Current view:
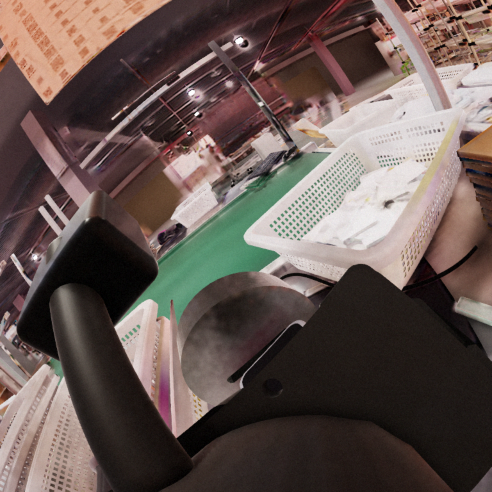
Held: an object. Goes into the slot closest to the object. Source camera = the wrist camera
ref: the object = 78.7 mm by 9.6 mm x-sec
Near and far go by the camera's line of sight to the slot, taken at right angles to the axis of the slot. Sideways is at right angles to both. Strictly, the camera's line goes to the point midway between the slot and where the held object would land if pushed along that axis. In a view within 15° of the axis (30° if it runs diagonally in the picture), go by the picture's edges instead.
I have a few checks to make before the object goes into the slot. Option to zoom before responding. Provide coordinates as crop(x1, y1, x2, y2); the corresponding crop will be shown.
crop(190, 270, 350, 430)
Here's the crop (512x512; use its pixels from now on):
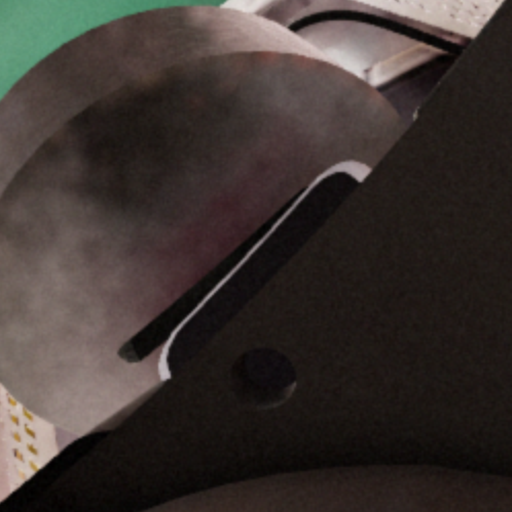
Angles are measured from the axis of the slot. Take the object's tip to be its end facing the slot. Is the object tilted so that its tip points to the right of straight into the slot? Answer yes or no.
yes
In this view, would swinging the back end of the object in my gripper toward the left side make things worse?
Yes
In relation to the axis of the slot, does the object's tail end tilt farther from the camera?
No
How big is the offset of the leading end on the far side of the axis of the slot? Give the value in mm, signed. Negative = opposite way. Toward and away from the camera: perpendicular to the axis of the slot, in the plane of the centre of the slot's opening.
-15.0
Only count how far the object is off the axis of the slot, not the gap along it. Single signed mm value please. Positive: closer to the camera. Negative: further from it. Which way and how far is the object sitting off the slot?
15.0
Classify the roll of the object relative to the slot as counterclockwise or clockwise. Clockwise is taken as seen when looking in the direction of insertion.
Counterclockwise
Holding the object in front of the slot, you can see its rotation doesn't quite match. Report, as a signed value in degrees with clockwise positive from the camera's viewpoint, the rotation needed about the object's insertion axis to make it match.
+6 degrees
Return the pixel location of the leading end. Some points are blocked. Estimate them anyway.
(255, 260)
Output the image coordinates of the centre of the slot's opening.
(219, 279)
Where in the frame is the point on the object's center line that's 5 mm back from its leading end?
(260, 268)
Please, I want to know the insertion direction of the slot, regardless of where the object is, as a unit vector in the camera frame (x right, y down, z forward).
[-0.33, -0.19, 0.92]
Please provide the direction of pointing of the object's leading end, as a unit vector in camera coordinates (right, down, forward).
[-0.20, -0.04, 0.98]
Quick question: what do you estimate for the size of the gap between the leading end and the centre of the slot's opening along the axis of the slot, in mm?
18.0
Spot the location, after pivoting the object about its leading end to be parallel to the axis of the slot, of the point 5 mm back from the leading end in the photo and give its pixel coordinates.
(262, 270)
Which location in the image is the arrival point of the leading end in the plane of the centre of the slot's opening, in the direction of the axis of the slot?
(230, 227)
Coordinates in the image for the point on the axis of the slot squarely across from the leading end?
(243, 313)
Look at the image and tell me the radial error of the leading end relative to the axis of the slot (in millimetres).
18.8
